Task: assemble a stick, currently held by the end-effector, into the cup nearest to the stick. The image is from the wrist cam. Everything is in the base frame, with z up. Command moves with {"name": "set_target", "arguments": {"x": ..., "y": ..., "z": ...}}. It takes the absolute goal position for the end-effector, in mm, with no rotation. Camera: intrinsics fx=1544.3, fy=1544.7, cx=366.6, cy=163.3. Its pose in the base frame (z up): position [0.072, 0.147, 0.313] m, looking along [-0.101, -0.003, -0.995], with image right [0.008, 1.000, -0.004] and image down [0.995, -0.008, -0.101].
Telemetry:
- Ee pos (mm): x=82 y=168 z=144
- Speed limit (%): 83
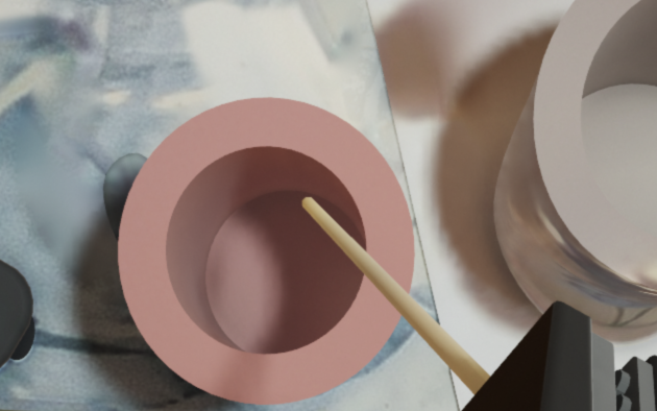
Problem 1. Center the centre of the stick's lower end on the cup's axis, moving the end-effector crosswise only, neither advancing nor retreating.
{"name": "set_target", "arguments": {"x": 92, "y": 156, "z": 144}}
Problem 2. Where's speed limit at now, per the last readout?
83%
